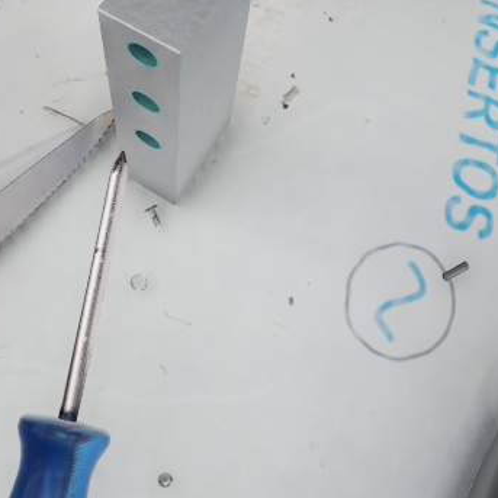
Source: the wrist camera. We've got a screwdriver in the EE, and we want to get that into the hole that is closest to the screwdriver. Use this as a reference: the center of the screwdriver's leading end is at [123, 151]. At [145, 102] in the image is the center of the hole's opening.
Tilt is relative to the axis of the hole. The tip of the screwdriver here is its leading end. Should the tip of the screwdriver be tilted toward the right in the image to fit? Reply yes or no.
yes
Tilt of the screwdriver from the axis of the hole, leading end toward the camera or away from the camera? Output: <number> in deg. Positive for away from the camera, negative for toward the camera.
-1
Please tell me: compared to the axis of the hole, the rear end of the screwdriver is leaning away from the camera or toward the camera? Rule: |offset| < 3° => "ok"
ok
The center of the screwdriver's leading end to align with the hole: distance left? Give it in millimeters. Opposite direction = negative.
+2.8
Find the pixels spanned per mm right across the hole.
3.8
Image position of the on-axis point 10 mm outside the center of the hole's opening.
[124, 131]
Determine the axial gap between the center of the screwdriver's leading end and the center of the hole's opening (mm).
14.8
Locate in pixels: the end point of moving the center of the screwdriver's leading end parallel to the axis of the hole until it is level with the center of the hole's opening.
[154, 107]
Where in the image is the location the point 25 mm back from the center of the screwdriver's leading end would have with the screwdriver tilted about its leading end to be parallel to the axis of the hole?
[68, 229]
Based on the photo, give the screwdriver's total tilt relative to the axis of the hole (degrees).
23
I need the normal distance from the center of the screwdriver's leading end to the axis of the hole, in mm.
2.8
